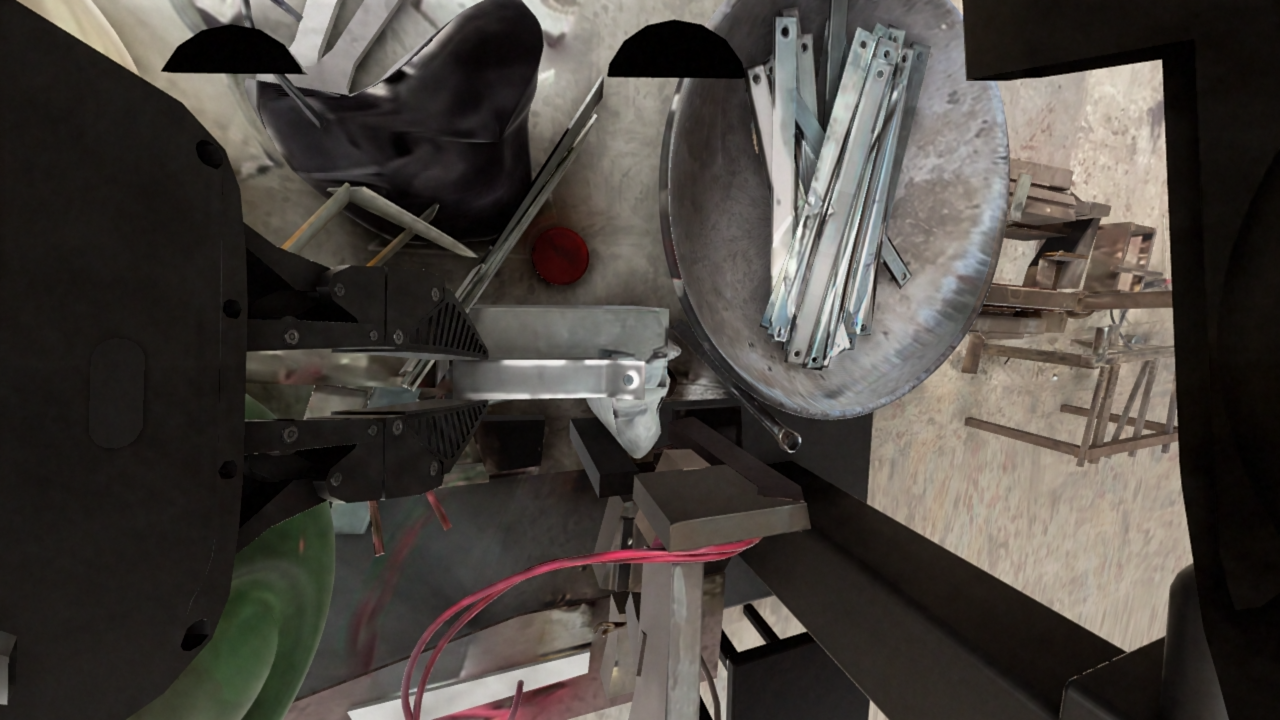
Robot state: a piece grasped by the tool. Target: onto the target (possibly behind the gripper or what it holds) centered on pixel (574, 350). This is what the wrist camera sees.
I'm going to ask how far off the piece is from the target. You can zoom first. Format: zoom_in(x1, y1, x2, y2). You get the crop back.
zoom_in(360, 70, 900, 610)
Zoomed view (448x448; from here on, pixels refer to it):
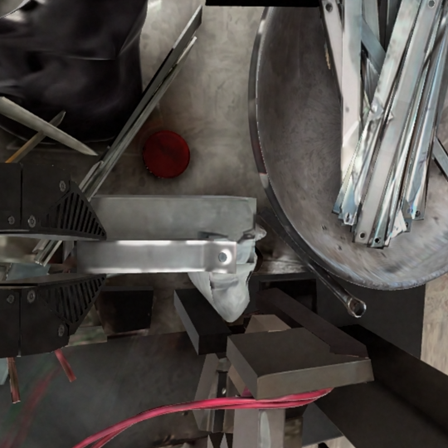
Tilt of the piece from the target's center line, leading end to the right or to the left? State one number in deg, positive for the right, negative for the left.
-3
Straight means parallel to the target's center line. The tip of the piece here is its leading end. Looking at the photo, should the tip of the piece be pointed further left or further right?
It should be pointed further right.
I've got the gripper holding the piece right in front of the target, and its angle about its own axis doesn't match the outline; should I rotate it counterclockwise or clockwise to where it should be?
Rotate it 2° counterclockwise.
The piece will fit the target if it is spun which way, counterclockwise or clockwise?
counterclockwise
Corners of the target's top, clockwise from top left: (86, 196), (256, 197), (255, 263), (90, 272)
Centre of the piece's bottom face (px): (151, 250)
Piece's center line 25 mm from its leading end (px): (156, 253)
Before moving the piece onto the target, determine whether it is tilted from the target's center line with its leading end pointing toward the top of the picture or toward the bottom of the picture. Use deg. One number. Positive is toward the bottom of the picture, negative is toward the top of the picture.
6
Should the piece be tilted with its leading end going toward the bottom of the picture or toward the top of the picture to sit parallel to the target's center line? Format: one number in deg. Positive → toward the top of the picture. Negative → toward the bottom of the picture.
6
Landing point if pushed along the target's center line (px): (150, 248)
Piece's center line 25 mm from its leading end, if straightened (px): (155, 257)
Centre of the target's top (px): (177, 232)
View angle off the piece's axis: 9°
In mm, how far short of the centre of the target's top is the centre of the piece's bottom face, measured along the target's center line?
Can't tell exactly when looking along the axis: roughly 0 to 19 mm. A look from the side would help.
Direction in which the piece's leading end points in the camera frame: [-0.35, -0.04, 0.94]
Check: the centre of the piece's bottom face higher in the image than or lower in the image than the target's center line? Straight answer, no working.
Lower
